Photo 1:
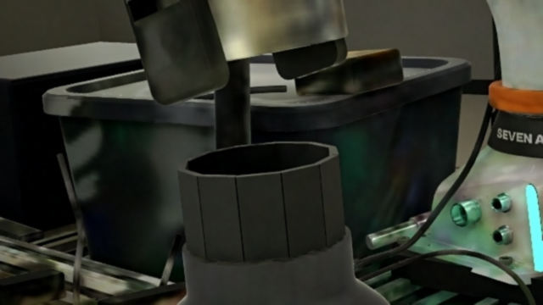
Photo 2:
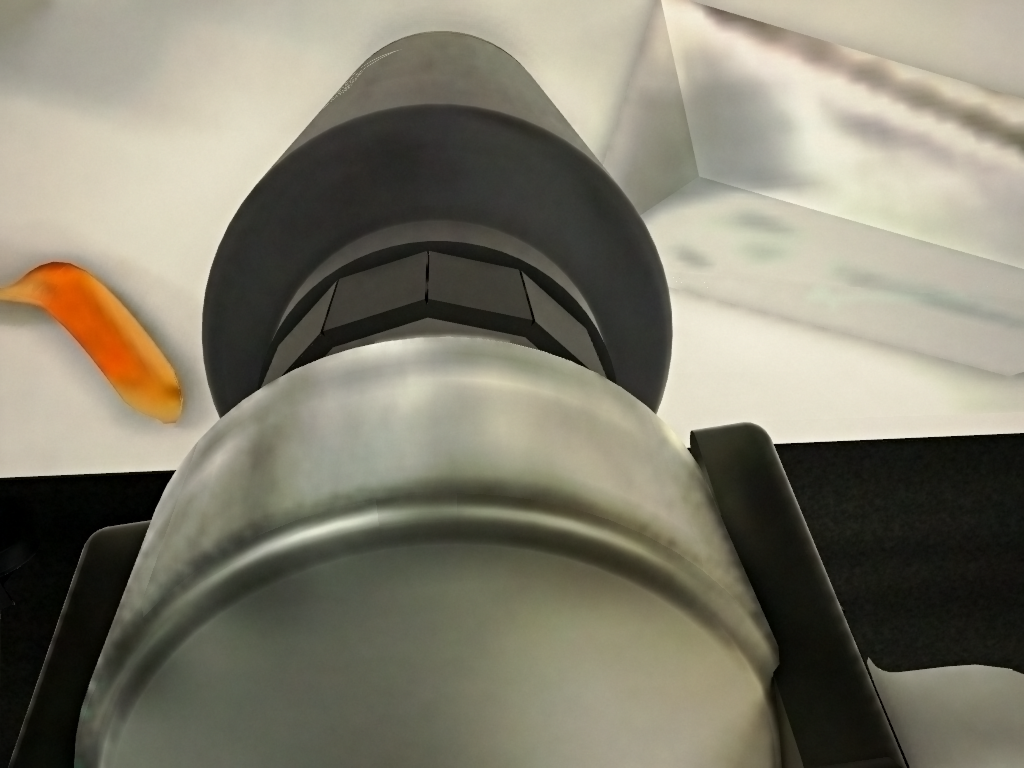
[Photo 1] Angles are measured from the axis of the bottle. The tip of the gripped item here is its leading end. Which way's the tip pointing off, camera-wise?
Toward the camera.

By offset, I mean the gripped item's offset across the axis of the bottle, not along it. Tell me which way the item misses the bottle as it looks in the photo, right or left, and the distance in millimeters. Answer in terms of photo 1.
Right, 1.7 millimeters

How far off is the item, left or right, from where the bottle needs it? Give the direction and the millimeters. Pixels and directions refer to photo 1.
1.7 mm right

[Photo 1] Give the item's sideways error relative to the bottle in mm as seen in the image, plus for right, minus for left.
+1.7 mm

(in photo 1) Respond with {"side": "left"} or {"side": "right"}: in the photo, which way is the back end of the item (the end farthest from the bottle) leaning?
{"side": "left"}

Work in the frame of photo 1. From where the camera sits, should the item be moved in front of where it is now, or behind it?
behind

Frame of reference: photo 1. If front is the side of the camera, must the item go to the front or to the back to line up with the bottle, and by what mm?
To the back, 2.6 mm.
